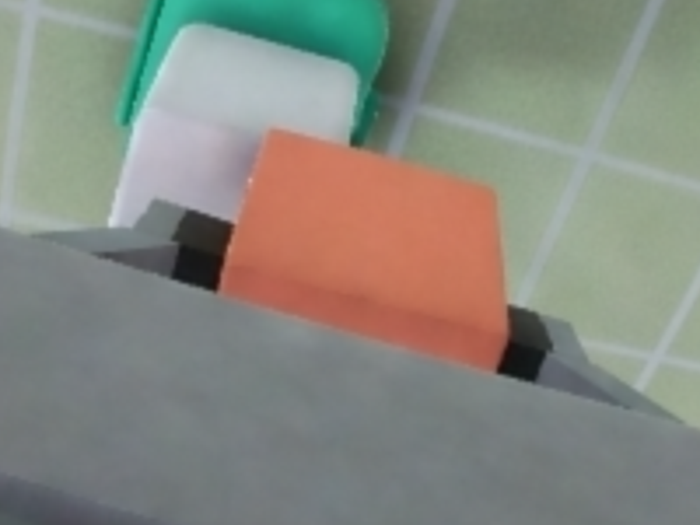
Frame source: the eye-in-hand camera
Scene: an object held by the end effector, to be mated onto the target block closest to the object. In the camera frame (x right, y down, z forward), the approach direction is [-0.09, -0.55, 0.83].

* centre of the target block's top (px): (216, 220)
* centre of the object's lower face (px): (356, 253)
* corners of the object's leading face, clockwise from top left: (268, 125), (499, 184), (434, 364), (229, 315)
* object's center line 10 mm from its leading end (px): (350, 291)
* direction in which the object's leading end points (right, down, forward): [0.01, -0.55, 0.84]
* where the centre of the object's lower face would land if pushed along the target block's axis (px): (356, 237)
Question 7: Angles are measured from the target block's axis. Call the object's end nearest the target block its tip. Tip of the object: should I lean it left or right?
Left.
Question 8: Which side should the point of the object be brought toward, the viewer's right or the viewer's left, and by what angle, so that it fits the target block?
The viewer's left, 6°
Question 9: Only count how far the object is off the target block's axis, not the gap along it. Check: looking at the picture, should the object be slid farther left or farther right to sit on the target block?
Farther left
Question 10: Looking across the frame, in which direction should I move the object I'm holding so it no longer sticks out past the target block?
To the left.
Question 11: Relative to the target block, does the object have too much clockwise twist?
No.
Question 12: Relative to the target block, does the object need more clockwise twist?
Yes.
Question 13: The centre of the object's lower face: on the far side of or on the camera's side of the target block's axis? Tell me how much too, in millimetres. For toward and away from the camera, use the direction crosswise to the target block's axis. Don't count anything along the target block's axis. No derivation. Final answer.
0 mm
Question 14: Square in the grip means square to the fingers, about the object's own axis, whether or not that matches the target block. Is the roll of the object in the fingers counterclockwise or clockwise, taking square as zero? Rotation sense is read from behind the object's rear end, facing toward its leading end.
counterclockwise
